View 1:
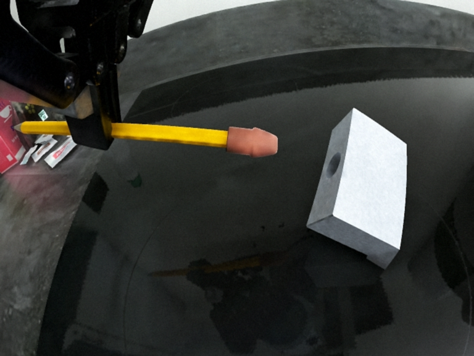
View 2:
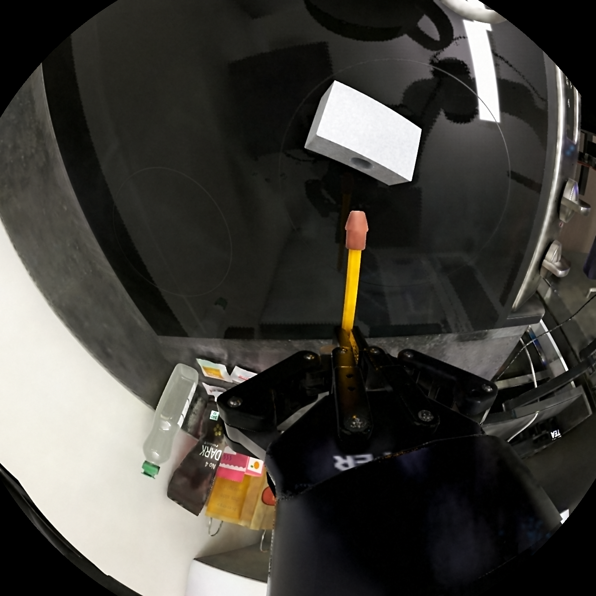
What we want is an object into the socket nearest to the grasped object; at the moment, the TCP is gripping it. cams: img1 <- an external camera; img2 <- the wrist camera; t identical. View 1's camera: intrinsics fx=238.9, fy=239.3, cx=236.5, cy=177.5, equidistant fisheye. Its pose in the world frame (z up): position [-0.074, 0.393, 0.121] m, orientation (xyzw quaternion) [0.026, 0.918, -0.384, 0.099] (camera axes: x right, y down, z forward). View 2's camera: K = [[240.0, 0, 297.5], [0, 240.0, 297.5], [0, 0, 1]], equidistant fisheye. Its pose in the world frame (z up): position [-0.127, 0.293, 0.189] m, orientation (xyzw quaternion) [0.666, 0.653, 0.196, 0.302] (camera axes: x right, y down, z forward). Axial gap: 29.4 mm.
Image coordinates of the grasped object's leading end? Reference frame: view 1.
(276,145)
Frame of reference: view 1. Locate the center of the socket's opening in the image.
(333,165)
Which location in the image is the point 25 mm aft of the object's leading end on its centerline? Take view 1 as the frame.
(221,138)
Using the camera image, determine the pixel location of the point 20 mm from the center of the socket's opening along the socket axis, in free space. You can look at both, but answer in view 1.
(298,146)
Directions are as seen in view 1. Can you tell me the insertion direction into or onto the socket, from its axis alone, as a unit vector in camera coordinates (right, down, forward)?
[0.90, 0.44, 0.02]
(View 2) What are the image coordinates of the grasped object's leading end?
(357,211)
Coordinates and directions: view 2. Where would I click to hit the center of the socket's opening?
(361,163)
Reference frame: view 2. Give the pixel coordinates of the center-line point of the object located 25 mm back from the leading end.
(354,252)
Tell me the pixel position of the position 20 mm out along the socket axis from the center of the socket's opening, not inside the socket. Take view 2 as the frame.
(353,193)
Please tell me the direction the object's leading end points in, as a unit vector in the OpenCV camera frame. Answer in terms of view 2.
[0.01, -0.91, -0.42]
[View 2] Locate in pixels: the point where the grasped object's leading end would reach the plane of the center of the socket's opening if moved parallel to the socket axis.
(369,167)
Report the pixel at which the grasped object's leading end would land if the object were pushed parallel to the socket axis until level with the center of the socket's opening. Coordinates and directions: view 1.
(331,174)
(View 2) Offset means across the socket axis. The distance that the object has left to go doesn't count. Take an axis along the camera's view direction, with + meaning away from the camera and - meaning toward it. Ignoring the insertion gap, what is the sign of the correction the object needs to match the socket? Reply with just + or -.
-
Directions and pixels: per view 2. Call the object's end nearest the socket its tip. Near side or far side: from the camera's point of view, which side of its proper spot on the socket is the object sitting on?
Far side
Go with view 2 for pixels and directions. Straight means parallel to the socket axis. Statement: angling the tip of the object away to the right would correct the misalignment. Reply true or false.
true
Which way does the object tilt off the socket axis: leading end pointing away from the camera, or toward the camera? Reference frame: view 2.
toward
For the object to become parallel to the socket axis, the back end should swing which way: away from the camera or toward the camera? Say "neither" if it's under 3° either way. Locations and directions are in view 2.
toward
